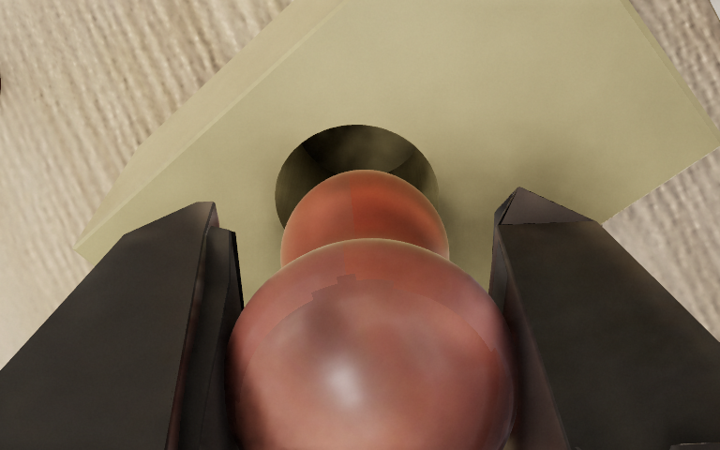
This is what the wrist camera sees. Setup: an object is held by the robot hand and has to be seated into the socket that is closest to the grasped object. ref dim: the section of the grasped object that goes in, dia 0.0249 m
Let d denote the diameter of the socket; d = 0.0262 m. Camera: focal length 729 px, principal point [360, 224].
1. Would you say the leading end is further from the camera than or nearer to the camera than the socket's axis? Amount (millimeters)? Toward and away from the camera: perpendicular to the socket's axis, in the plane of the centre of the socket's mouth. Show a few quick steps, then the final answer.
Leading end at [364, 242], socket at [356, 200]
Gap along the axis ≈ 4.8 mm
Pushed straight in, it lands at [364, 227]
Its miss has a component of 26.1 px further from the camera
Scale that way ≈ 5.37 px/mm
Offset = 26.1 / 5.37 = 4.9 mm
Final answer: further, 4.9 mm
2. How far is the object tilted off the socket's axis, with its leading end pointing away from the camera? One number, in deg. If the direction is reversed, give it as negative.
16
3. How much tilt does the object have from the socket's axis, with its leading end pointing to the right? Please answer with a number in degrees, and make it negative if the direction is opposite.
-1
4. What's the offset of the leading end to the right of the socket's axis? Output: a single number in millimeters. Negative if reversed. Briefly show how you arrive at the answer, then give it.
Leading end at [364, 242], socket at [356, 200]
Gap along the axis ≈ 4.8 mm
Pushed straight in, it lands at [364, 227]
Its miss has a component of 8.3 px to the right
Scale that way ≈ 6.2 px/mm
Offset = 8.3 / 6.2 = 1.3 mm
Final answer: 1.3
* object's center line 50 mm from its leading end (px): [371, 397]
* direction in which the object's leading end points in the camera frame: [-0.01, -0.26, 0.97]
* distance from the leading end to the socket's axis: 5.0 mm
